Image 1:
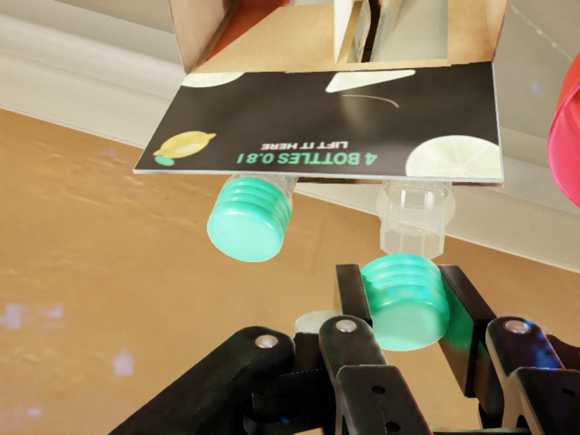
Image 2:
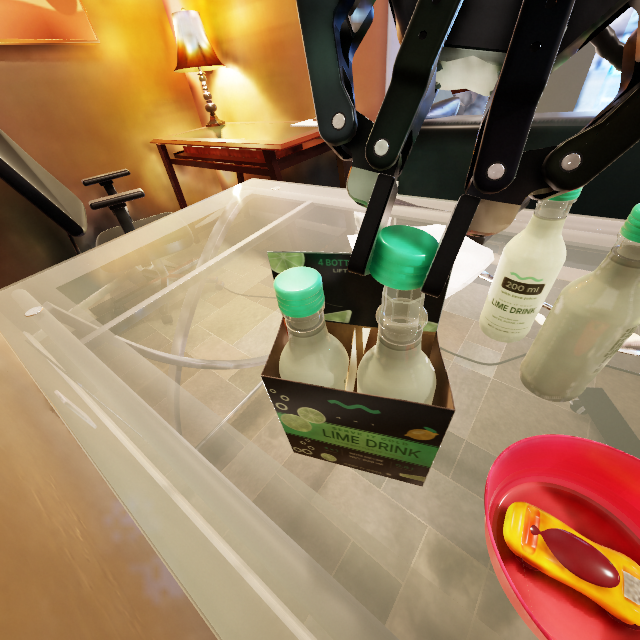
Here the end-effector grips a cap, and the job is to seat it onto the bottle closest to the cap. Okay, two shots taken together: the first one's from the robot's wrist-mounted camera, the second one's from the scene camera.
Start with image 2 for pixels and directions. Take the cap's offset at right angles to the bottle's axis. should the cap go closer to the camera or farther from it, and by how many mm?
farther from the camera, 4 mm
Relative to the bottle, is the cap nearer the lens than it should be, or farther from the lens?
Nearer
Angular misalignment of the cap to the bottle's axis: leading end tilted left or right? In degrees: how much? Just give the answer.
left, 12°
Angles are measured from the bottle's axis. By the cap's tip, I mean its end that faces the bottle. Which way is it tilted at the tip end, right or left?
left
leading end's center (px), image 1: (397, 280)
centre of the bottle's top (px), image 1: (411, 242)
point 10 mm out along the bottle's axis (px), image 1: (409, 267)
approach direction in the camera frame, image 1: [0.21, -0.71, 0.67]
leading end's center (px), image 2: (397, 273)
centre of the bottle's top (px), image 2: (403, 290)
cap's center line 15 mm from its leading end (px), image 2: (407, 242)
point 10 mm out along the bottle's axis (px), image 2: (405, 272)
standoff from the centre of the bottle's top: 12 mm
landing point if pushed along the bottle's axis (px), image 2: (395, 295)
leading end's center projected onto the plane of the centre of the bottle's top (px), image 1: (400, 250)
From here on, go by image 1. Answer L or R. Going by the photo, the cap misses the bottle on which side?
L
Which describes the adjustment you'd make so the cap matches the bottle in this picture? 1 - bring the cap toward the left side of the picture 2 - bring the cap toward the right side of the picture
2
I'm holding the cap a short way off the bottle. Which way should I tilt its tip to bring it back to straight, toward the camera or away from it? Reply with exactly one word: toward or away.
toward
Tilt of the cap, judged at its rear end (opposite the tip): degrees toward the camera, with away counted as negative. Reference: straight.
2°
